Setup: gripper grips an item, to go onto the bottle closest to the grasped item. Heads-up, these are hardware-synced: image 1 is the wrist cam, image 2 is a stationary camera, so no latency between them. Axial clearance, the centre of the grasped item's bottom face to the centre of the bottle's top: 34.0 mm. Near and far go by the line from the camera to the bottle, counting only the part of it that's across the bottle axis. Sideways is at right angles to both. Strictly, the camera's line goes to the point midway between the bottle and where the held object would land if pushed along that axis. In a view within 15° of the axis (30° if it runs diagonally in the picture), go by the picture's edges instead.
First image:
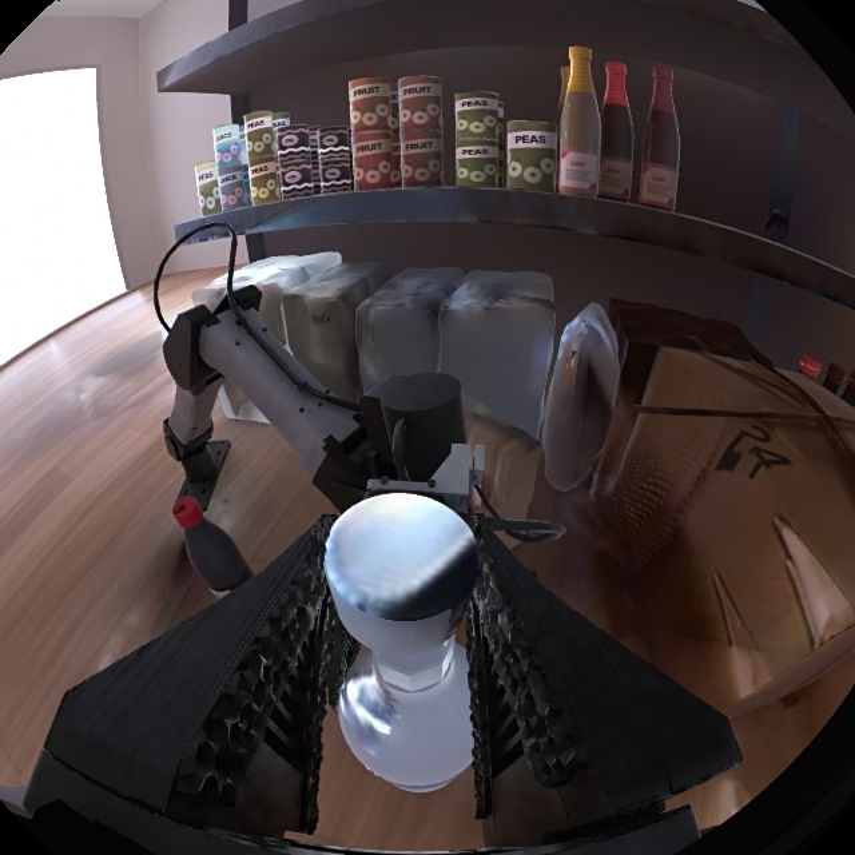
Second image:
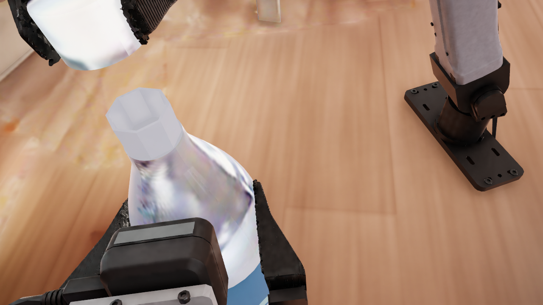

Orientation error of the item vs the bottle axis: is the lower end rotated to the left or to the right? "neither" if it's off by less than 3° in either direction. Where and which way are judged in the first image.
Left

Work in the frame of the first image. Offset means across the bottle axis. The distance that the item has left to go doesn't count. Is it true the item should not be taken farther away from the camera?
No

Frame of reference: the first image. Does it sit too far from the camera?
No.
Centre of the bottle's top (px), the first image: x=409, y=635
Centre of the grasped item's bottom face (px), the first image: x=400, y=595
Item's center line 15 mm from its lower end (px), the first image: x=400, y=566
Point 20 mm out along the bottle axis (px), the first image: x=405, y=608
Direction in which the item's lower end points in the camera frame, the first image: [-0.05, 0.79, 0.61]
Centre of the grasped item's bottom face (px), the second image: x=107, y=43
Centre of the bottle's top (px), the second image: x=138, y=109
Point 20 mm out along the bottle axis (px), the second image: x=120, y=75
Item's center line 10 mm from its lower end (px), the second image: x=93, y=21
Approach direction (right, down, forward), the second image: [0.08, 0.60, 0.79]
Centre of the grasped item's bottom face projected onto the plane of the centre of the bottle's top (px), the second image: x=138, y=104
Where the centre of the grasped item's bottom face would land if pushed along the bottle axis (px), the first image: x=409, y=643
